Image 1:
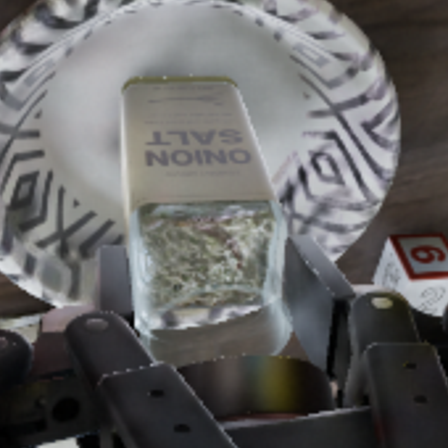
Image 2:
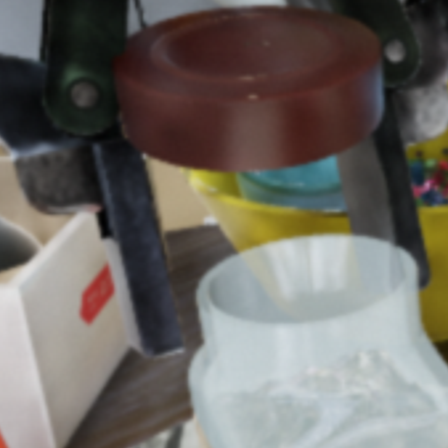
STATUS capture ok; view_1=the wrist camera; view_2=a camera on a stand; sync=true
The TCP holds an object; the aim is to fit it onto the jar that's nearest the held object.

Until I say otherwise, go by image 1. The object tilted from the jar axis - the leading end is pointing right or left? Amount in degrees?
Right, 3 degrees

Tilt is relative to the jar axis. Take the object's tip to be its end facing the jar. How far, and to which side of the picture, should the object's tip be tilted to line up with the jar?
3° to the left

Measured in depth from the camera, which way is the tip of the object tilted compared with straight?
Toward the camera

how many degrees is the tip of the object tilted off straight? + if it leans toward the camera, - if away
+9°

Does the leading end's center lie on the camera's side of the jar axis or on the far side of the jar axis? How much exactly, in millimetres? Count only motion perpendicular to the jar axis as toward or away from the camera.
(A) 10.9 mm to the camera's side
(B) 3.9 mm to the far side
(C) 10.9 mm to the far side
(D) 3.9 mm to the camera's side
A

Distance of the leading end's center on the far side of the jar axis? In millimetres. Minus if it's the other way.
-10.9
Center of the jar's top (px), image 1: (217, 337)
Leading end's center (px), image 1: (228, 403)
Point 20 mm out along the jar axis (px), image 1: (229, 401)
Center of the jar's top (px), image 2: (308, 277)
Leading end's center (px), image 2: (255, 113)
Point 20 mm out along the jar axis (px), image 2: (294, 169)
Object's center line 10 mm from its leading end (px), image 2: (250, 59)
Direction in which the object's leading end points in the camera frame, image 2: [-0.01, 0.86, 0.51]
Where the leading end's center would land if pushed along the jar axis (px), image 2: (275, 260)
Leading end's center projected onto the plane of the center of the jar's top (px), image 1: (211, 309)

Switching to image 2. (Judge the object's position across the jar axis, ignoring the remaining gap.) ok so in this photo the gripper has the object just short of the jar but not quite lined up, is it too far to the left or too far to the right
too far to the left

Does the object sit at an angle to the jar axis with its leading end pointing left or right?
Left

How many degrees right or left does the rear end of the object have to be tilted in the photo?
2° left.

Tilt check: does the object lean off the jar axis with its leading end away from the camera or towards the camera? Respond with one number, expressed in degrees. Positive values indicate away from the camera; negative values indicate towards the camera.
10

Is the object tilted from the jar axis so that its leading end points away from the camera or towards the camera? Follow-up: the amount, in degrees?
Away, 10 degrees
